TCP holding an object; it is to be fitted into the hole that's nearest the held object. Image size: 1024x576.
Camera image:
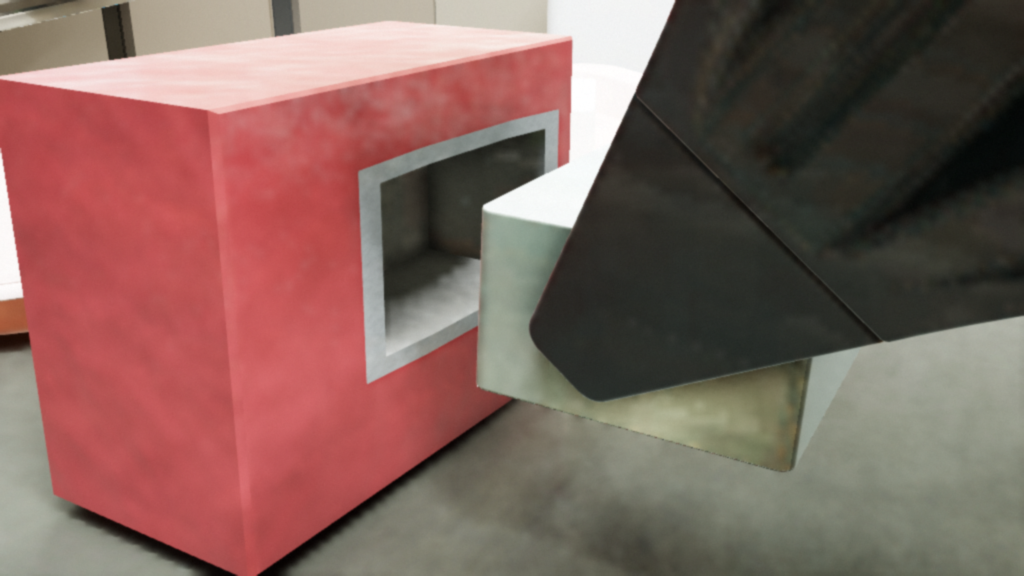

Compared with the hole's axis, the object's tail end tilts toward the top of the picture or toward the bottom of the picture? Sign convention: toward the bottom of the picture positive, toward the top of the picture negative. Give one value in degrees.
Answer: 1
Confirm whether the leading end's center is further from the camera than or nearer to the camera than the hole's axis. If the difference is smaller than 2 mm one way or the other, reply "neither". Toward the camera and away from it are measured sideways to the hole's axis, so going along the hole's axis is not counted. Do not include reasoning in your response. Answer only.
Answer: nearer
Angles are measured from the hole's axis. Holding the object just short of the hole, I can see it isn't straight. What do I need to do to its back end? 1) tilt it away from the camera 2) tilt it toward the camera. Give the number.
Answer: 2
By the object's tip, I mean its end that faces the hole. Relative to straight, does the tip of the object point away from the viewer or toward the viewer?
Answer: toward
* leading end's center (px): (546, 253)
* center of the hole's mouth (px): (471, 233)
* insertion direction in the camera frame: [-0.85, -0.19, 0.50]
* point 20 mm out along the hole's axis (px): (598, 258)
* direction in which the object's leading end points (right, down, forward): [-0.89, -0.20, 0.41]
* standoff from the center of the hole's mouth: 16.8 mm
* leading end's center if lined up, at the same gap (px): (577, 254)
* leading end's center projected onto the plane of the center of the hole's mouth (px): (437, 231)
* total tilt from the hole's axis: 5°
